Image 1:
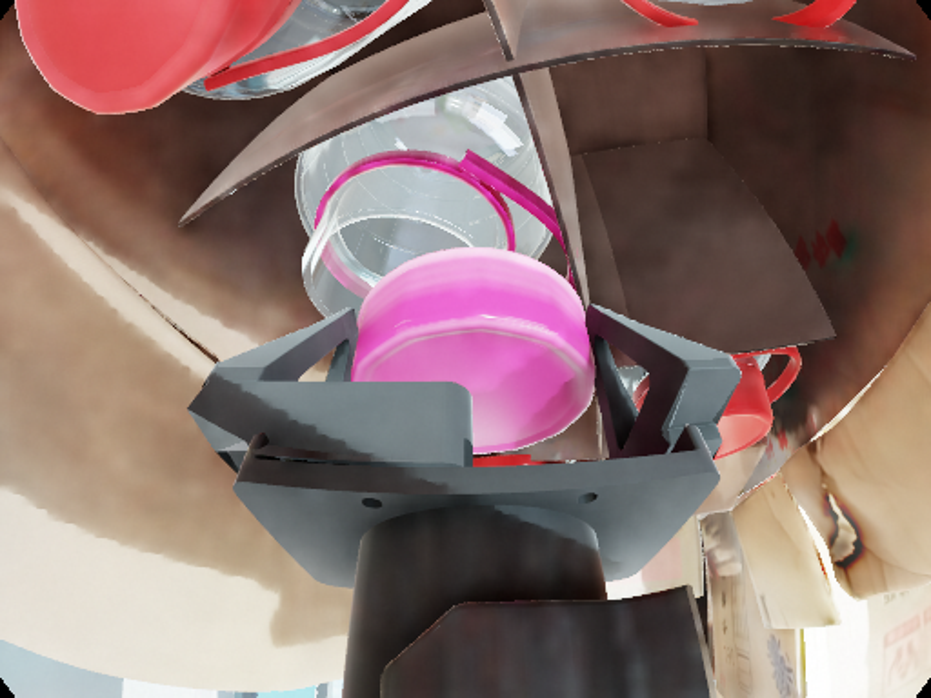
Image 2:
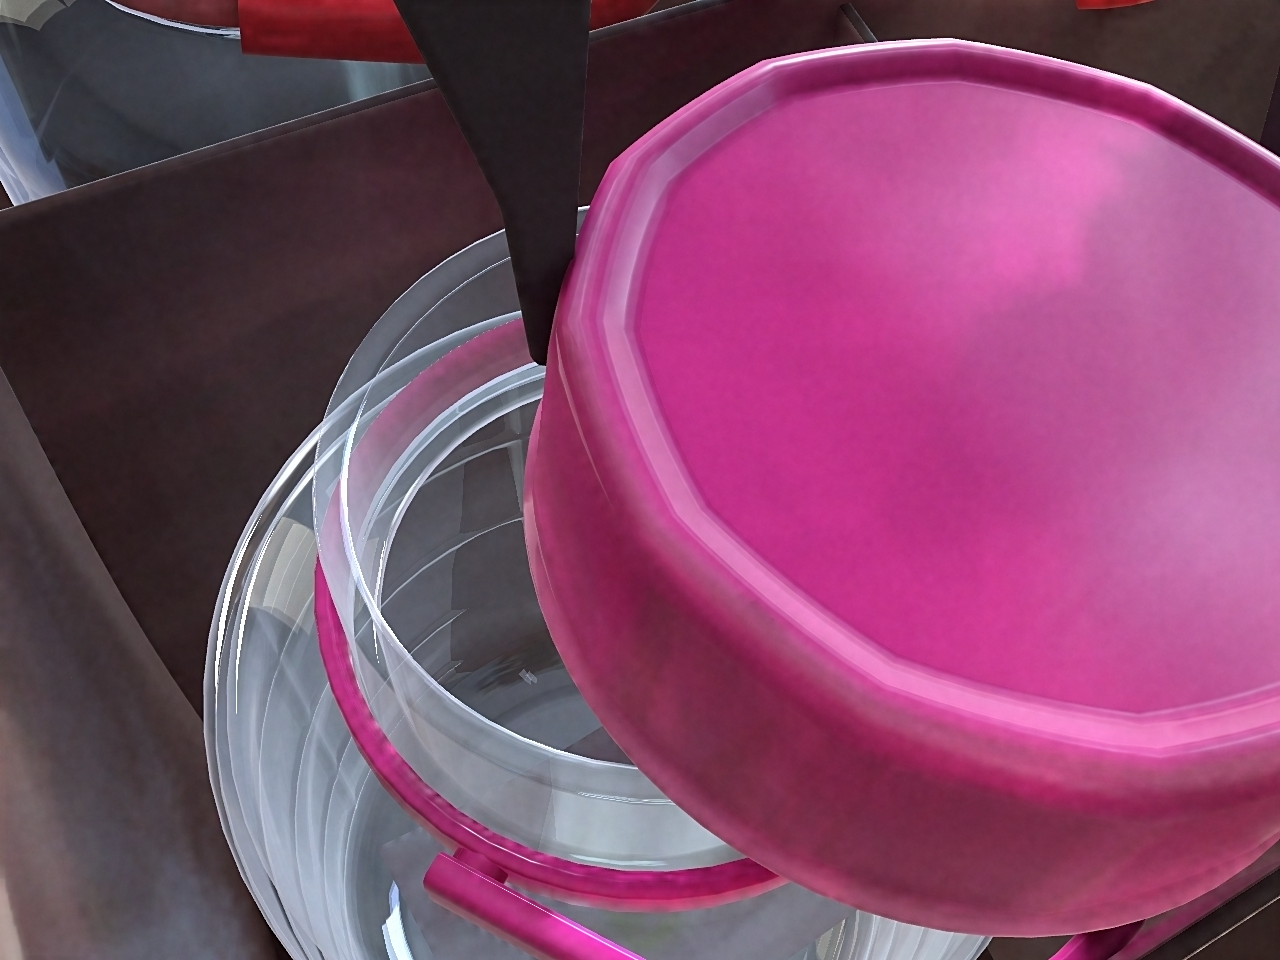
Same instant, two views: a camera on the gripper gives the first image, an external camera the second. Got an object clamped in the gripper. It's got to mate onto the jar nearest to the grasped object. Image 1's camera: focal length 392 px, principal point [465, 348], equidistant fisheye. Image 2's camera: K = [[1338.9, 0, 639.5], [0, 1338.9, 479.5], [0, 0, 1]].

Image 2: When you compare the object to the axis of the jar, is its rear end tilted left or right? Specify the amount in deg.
right, 2 degrees
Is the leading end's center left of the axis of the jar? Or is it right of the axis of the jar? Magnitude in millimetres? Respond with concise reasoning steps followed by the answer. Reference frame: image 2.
Leading end at [938, 517], jar at [659, 462]
Gap along the axis ≈ 11.3 mm
Pushed straight on, it lands at [919, 555]
Its miss has a component of 275.3 px right
Scale that way ≈ 7.1 px/mm
Offset = 275.3 / 7.1 = 38.8 mm
Answer: right, 38.8 mm
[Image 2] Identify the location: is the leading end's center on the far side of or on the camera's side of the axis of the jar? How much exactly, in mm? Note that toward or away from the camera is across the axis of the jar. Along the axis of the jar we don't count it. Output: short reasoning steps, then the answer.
Image 2: leading end at [938, 517], jar at [659, 462]
Image 1: leading end at [472, 340], jar at [400, 295]
Let g be the gap along the axis, d the offset away from image 2's camera, and s the offset to the right in image 2
s ≈ 38.8 mm
In image 2 it looks -3.0 mm out along the axis: 0.5 g + 0.85 d - 0.17 s = -3.0
In image 1 it looks 12.8 mm out along the axis: 0.76 g - 0.65 d + 0.07 s = 12.8
Solving: g = 11.2 mm, d = -2.4 mm
Answer: camera's side, 2.4 mm
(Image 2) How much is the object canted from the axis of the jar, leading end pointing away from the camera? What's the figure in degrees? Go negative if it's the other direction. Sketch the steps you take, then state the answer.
Leading end at [938, 517]
30 mm back along its center line: [1017, 375]
If it were straight, that would be at [1002, 394]
The difference has a component of 23.0 px away from the camera
At about 7.12 px/mm, that's 23.0 / 7.12 = 3.2 mm
Its rear end leans asin(3.2 / 30) = 6° that way, so its leading end points towards the camera
Answer: -6
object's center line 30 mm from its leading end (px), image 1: [473, 392]
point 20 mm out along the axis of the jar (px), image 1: [392, 328]
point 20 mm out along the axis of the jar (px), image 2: [668, 385]
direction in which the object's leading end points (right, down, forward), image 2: [-0.12, 0.56, 0.82]
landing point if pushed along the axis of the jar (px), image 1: [473, 321]
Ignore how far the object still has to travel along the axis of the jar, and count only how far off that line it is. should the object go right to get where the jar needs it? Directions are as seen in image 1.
no
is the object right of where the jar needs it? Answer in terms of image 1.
yes
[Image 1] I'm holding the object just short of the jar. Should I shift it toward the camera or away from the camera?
I should shift it toward the camera.
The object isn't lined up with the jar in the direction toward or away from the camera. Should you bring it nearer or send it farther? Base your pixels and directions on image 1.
Nearer
